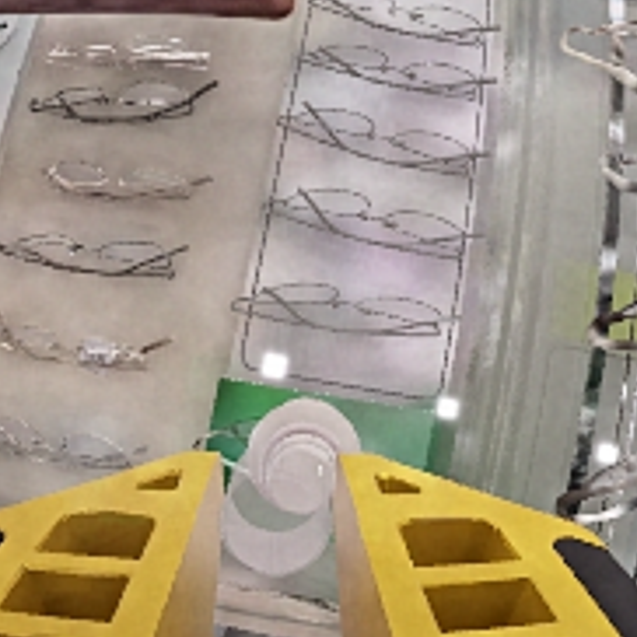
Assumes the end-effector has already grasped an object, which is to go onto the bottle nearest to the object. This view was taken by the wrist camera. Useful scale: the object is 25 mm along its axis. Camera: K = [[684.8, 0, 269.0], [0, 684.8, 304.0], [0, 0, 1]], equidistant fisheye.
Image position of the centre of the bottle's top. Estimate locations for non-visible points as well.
(301, 482)
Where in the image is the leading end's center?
(276, 487)
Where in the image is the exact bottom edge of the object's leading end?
(276, 531)
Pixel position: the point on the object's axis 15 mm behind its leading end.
(276, 508)
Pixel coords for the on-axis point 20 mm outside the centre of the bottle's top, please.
(297, 498)
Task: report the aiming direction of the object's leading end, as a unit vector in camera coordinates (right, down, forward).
[0.02, 0.04, 1.00]
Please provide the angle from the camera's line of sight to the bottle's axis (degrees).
8
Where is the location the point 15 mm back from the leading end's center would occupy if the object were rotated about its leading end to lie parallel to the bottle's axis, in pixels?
(270, 500)
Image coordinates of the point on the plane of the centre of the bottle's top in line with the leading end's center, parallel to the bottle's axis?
(279, 481)
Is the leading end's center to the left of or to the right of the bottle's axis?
Left
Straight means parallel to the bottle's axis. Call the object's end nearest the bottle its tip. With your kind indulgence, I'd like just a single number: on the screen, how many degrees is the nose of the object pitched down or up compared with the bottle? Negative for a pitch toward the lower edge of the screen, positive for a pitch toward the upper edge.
+5°
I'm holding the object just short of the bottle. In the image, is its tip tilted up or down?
Up
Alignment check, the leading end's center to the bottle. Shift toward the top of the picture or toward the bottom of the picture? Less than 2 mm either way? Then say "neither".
neither
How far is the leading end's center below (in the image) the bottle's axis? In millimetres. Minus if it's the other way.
0
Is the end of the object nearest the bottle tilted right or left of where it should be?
left
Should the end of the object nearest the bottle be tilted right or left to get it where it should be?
right
